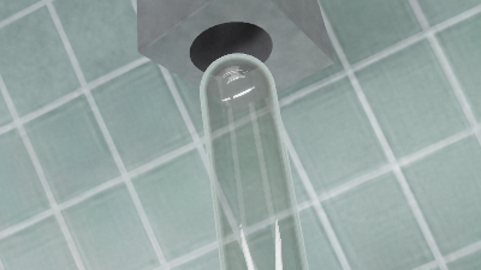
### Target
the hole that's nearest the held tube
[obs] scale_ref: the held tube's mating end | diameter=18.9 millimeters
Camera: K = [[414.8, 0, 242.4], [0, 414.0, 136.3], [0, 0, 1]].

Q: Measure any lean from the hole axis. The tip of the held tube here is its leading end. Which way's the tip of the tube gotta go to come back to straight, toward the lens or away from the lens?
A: Away
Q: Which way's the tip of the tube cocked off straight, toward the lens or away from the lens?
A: Toward
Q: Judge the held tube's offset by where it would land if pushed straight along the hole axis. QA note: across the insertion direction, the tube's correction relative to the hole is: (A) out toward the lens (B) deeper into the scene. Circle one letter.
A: A
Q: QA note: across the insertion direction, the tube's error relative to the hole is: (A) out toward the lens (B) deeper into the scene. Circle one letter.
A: B
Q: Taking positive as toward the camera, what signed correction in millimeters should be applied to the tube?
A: +2.2 mm
